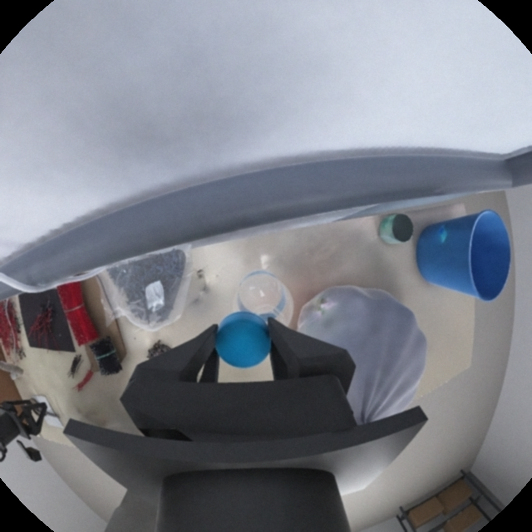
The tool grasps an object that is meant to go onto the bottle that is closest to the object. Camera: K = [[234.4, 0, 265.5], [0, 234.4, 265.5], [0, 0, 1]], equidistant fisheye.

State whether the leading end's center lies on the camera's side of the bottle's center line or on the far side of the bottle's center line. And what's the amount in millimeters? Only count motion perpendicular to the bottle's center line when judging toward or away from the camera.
7 mm to the camera's side
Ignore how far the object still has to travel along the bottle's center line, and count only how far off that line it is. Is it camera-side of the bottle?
Yes.
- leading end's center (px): (243, 335)
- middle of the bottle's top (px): (267, 327)
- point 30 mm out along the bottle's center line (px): (270, 342)
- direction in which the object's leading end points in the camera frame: [-0.06, -0.16, 0.99]
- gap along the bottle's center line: 34 mm
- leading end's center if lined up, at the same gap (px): (270, 344)
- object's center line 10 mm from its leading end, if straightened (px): (242, 341)
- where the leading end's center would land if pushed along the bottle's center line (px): (245, 320)
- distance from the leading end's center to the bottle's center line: 18 mm
